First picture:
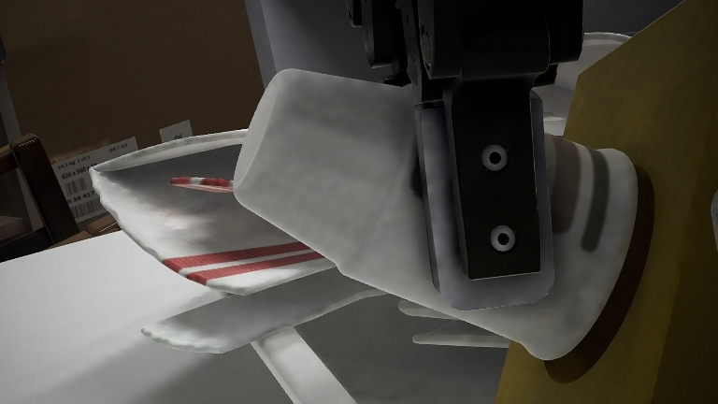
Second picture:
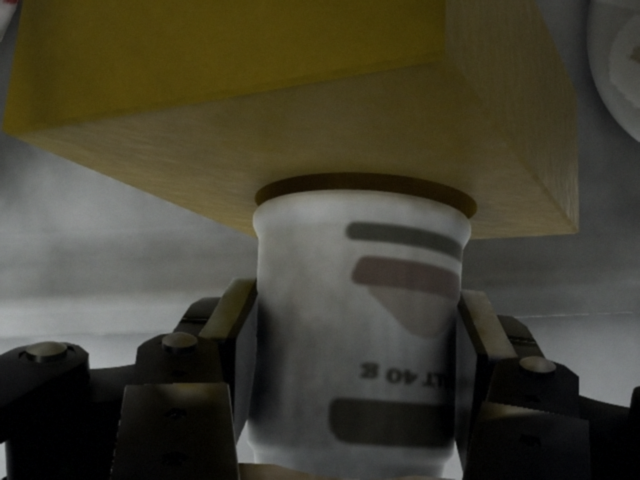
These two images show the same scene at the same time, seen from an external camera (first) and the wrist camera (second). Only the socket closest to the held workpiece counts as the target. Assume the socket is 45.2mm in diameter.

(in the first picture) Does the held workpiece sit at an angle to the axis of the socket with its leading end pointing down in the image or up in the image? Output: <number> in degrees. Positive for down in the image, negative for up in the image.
0
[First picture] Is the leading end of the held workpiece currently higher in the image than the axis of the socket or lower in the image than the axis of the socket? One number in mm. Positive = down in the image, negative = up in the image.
-2
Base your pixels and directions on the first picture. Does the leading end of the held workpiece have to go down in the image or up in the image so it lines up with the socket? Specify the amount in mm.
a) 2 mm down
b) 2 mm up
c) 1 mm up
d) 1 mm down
a
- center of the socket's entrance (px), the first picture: (595, 273)
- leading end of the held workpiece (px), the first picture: (583, 256)
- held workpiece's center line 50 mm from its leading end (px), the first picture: (349, 167)
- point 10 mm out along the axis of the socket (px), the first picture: (550, 256)
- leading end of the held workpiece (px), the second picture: (361, 220)
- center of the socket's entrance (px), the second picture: (364, 207)
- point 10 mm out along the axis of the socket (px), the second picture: (362, 254)
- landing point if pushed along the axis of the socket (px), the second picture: (362, 204)
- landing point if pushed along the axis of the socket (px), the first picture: (599, 262)
